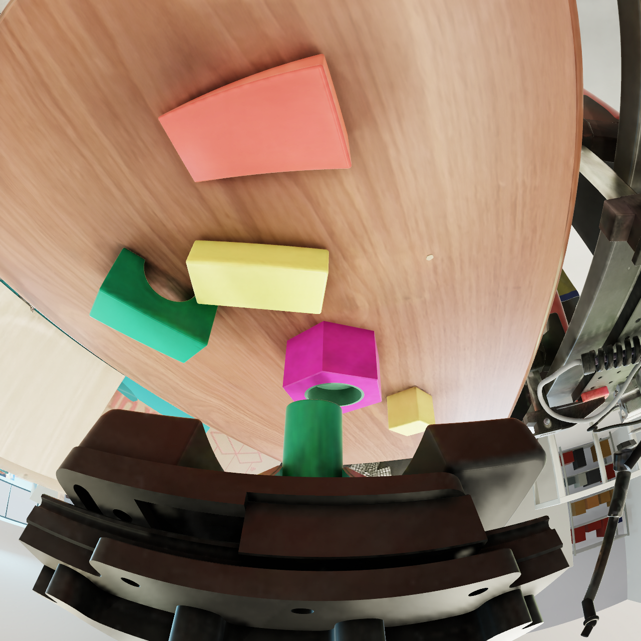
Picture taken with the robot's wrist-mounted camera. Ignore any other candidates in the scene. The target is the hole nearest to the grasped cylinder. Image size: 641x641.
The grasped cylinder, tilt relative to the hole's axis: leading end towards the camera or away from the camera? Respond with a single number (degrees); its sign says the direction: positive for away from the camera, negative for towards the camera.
0

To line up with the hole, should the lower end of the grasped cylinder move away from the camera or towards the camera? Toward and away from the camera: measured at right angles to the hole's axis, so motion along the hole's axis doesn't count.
Away

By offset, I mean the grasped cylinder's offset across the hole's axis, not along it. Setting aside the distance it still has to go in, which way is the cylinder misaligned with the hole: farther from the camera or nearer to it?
Nearer
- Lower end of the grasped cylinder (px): x=314, y=409
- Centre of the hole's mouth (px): x=334, y=395
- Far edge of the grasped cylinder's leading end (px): x=314, y=418
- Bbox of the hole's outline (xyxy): [307, 384, 361, 405]
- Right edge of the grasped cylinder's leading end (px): x=342, y=409
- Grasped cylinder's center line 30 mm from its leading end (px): x=312, y=464
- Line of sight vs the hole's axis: 66°
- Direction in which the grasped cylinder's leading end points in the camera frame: [0.02, -0.81, 0.59]
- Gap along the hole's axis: 14.2 mm
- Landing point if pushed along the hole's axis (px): x=315, y=385
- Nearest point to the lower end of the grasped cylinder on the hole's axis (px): x=334, y=418
